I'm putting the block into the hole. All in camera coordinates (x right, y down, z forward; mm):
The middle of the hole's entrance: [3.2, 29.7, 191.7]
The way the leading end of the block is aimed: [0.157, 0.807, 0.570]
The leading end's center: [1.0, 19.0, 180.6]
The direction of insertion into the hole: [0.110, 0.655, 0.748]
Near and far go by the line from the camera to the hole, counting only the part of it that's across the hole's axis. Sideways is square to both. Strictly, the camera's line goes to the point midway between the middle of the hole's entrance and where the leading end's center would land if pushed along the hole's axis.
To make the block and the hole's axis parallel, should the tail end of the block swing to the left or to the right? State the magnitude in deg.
1° right
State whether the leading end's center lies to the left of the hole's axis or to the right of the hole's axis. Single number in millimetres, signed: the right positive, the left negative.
-0.4
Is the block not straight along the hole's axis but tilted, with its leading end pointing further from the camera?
no
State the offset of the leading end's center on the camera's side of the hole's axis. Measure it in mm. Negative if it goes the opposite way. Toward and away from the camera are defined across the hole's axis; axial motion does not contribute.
-0.8
